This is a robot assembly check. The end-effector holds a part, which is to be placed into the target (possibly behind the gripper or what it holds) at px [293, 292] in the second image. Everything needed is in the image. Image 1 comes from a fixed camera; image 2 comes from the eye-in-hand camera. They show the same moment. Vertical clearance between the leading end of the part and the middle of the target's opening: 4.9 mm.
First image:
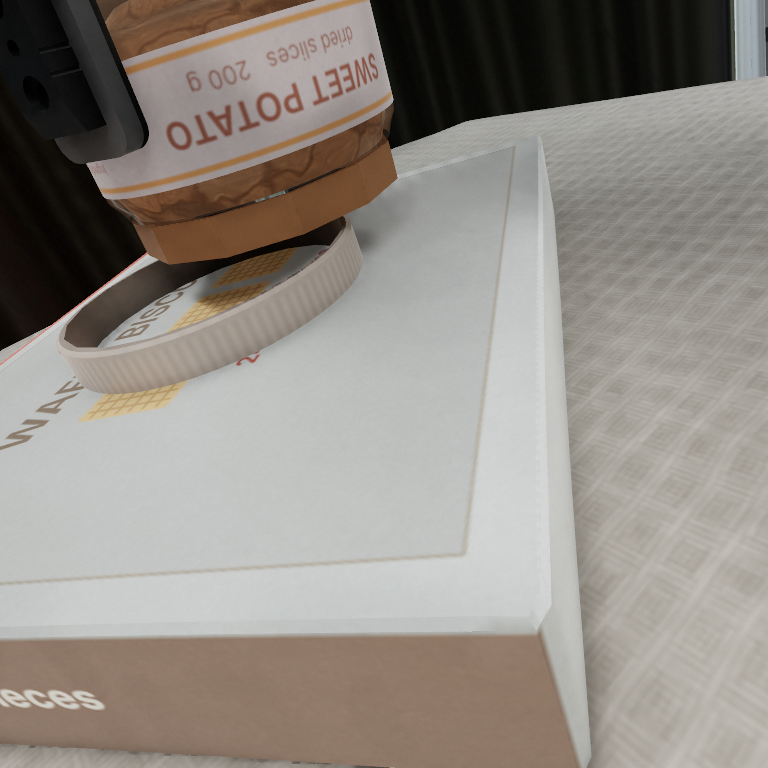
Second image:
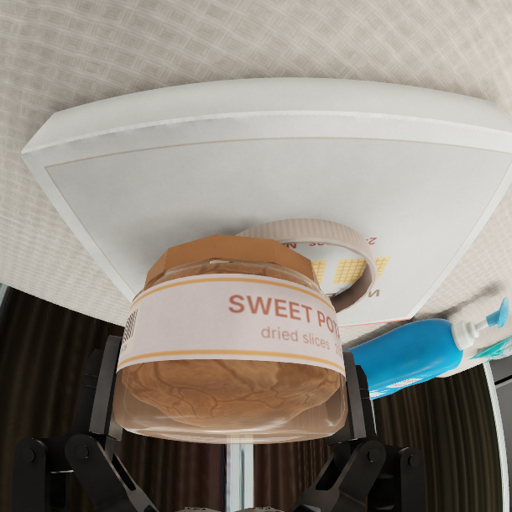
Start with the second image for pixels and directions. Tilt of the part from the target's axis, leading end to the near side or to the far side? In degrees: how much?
Far side, 2°
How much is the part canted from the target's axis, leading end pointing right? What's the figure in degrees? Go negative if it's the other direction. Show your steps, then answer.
Leading end at (233, 292)
50 mm back along its center line: (230, 406)
If it were straight, that would be at (230, 407)
The difference has a component of 0.4 px right
At about 2.7 px/mm, that's 0.4 / 2.7 = 0.1 mm
Its tail end leans asin(0.1 / 50) = 0° that way
So: 0
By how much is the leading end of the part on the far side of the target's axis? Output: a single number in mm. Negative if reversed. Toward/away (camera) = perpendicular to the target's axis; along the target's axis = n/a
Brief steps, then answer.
The second image: leading end at (233, 292), target at (293, 292)
The first image: leading end at (273, 208), target at (205, 270)
Let g be the gap along the axis, d the offset away from the second image's camera, and s the offset to the right in the second image
s ≈ -28.0 mm
In the second image it looks -2.9 mm out along the axis: 0.88 g + 0.47 d + 0.05 s = -2.9
In the first image it looks 25.8 mm across the axis (right is positive): -0.83 d - 0.55 s = 25.8
Solving: g = 5.0 mm, d = -12.5 mm
So: -12.5
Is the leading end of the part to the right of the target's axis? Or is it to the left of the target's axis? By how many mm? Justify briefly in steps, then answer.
Leading end at (233, 292), target at (293, 292)
Gap along the axis ≈ 4.9 mm
Pushed straight in, it lands at (233, 282)
Its miss has a component of 60.3 px left
Scale that way ≈ 2.15 px/mm
Offset = 60.3 / 2.15 = 28.0 mm
So: Left, 28.0 mm
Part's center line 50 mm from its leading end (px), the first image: (203, 17)
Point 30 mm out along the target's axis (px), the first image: (150, 159)
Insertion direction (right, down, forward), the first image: [0.30, 0.82, 0.49]
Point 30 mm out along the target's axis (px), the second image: (299, 352)
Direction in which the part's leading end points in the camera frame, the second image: [0.01, -0.76, 0.65]
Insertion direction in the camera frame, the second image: [0.01, -0.79, 0.61]
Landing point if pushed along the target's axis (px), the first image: (280, 224)
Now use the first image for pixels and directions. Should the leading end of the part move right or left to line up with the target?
Left
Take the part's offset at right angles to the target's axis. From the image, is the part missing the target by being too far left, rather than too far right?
No
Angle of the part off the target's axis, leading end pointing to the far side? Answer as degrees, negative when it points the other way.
1
